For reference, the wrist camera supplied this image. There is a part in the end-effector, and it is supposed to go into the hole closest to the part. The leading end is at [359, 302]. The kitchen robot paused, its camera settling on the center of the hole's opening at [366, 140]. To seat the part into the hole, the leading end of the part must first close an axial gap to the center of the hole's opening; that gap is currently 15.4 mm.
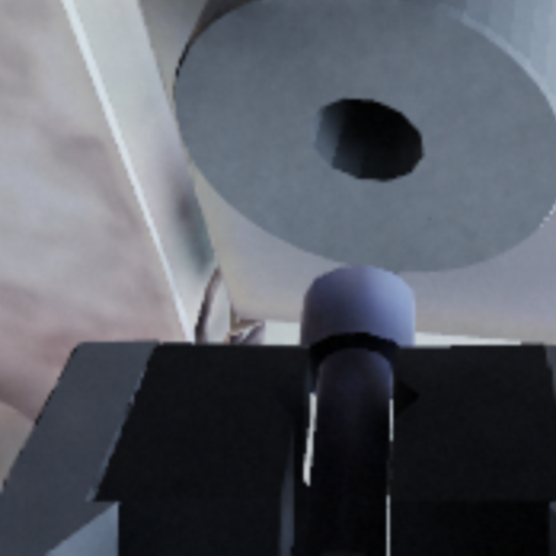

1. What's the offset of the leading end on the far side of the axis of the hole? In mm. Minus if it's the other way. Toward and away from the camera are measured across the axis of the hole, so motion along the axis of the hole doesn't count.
-2.8

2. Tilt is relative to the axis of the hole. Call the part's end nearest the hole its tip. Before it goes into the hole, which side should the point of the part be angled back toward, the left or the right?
It should be angled back toward the right.

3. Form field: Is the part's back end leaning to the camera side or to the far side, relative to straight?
The back end leans 3.5° to the camera side.

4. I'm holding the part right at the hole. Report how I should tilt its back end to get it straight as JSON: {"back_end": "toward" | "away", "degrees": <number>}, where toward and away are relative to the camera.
{"back_end": "away", "degrees": 3.5}
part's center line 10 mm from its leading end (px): [350, 451]
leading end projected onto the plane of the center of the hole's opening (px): [401, 126]
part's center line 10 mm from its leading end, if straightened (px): [324, 451]
